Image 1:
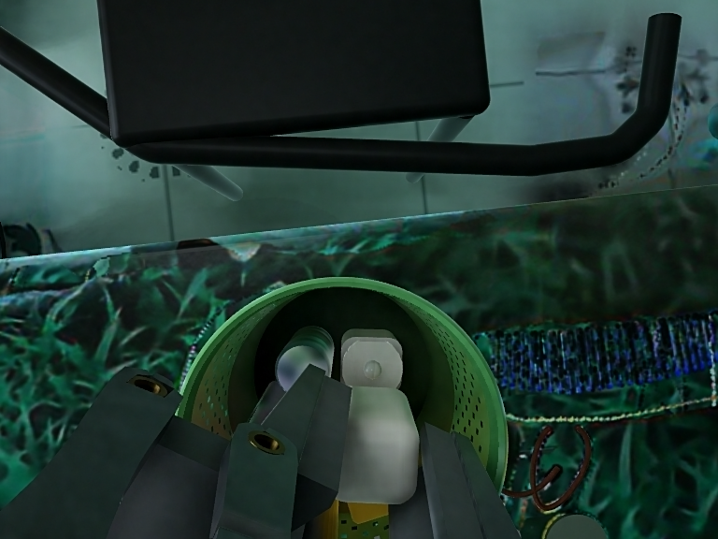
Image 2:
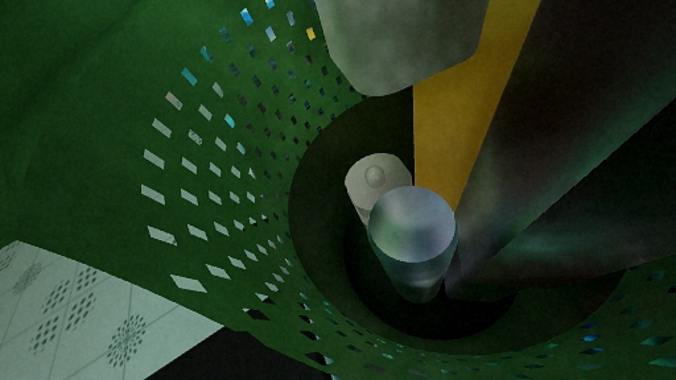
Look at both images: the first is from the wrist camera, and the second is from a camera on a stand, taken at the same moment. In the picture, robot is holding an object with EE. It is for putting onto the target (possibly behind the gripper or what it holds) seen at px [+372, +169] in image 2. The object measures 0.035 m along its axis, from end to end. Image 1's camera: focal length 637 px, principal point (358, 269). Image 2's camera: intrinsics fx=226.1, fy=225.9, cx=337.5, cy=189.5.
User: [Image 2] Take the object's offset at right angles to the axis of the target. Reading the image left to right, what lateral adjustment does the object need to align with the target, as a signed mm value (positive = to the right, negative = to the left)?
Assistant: -9.4 mm

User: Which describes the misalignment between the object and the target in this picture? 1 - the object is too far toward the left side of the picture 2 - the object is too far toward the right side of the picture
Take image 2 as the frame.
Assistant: 2

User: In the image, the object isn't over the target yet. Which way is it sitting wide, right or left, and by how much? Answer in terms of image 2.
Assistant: Right, 9.4 mm

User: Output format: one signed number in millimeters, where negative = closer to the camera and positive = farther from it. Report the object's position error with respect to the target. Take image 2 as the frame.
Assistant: 1.0
